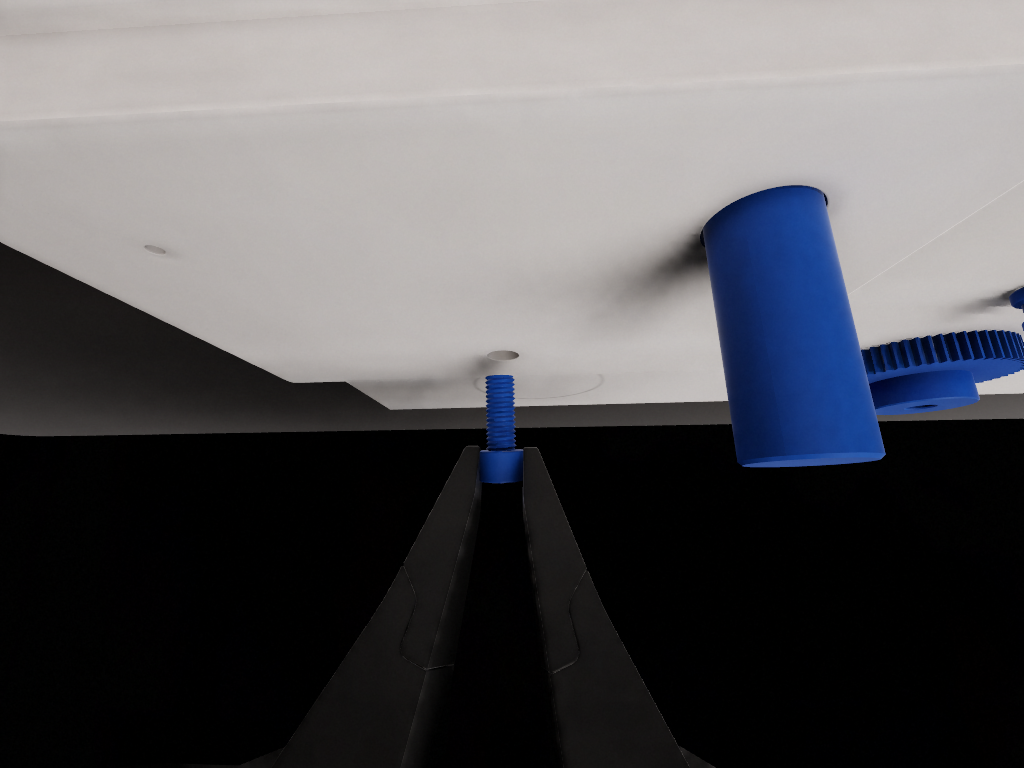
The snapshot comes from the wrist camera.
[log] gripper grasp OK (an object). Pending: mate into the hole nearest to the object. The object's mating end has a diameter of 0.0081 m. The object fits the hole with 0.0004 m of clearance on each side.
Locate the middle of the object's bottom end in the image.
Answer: (499, 376)
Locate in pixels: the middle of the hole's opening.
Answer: (503, 356)
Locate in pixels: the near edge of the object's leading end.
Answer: (499, 374)
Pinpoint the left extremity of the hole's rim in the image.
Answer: (487, 356)
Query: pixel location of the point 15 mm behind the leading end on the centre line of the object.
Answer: (500, 430)
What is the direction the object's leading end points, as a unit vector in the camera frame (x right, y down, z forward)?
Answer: [-0.02, -0.99, 0.10]
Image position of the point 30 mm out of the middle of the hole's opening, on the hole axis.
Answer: (504, 461)
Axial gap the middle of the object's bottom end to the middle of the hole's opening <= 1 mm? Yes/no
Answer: No
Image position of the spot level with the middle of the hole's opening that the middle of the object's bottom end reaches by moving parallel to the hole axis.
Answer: (499, 352)
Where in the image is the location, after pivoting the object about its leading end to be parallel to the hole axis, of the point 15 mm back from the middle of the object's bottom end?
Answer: (500, 430)
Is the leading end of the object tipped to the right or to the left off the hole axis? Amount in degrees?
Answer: 1° left
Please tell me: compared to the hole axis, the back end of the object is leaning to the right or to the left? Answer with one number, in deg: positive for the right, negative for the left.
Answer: 1
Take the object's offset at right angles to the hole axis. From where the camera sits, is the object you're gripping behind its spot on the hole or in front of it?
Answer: In front
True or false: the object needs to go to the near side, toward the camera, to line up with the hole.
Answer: False
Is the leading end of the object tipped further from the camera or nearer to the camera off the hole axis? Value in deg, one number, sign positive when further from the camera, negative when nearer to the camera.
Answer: -9
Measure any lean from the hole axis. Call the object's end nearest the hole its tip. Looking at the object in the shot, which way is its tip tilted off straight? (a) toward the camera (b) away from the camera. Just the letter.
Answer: a
